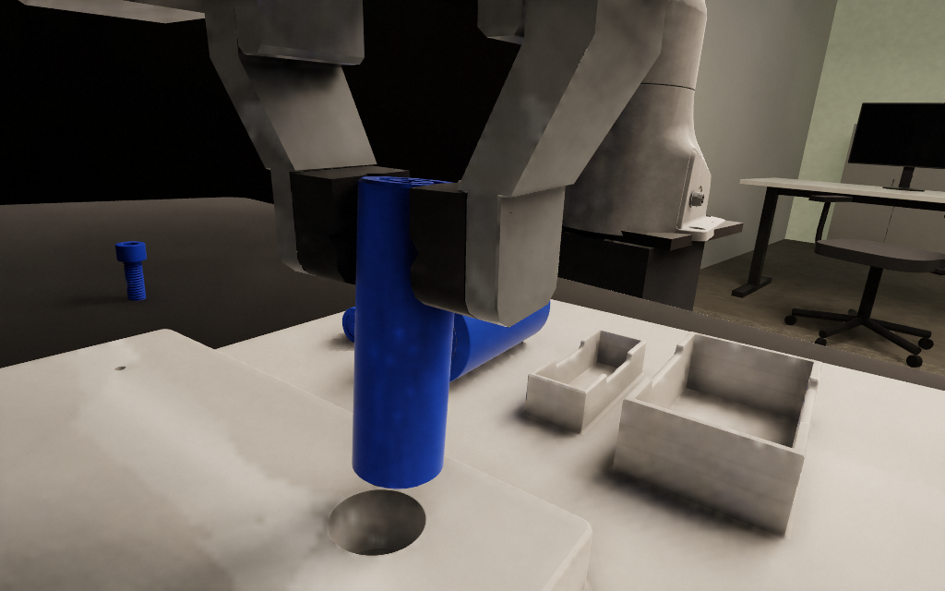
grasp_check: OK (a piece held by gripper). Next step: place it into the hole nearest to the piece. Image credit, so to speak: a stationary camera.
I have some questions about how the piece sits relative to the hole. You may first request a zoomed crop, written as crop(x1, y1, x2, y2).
crop(180, 141, 630, 591)
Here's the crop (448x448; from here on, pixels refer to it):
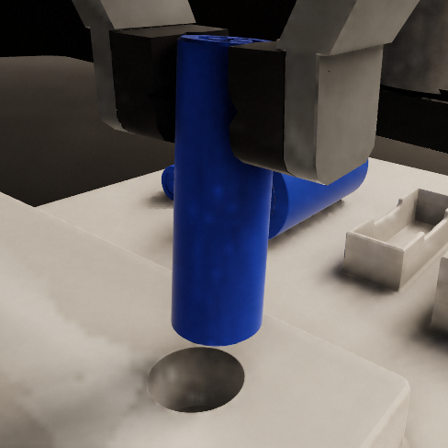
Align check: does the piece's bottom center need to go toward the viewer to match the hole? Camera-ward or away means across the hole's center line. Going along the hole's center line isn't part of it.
Yes
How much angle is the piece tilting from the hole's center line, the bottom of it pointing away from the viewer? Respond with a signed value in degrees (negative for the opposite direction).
-1
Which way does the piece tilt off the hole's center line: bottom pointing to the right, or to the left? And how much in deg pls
Left, 1 degree
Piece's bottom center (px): (217,320)
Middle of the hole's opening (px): (196,376)
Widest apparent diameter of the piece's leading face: 91 px
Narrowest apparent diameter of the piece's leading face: 51 px
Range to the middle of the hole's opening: 10.5 cm
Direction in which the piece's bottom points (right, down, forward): [-0.08, 0.96, 0.26]
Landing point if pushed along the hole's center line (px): (216,365)
